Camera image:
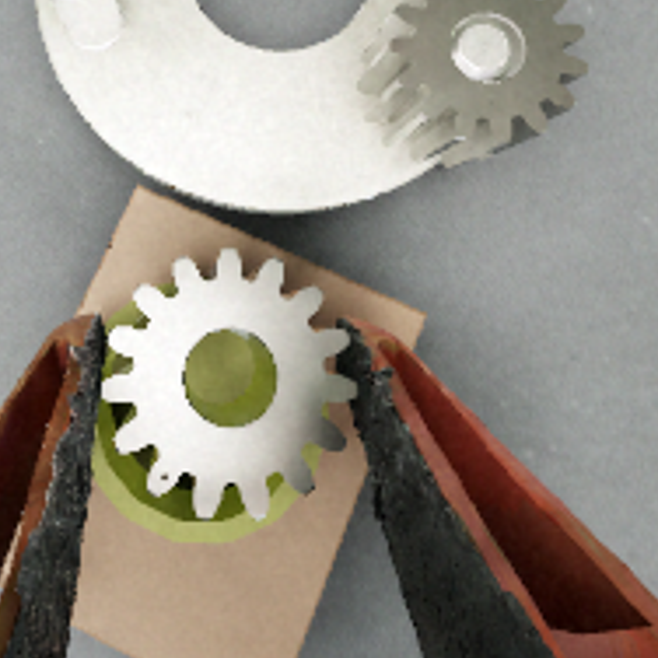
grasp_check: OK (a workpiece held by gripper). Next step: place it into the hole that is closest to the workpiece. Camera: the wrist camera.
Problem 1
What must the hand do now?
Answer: Tilt the workpiece's rear end 4 degrees left and 6 degrees down in the image, pivoting on its leading end. Move the workpiece 3.7 mm left and 8.7 mm down in the image. Then slide it straight in.
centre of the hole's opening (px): [201, 405]
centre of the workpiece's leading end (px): [218, 365]
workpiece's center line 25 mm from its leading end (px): [230, 376]
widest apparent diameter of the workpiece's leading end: 211 px
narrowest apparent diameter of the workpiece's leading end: 199 px
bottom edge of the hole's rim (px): [201, 523]
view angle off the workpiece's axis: 6 degrees
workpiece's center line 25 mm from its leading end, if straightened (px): [219, 392]
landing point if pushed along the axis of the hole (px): [218, 363]
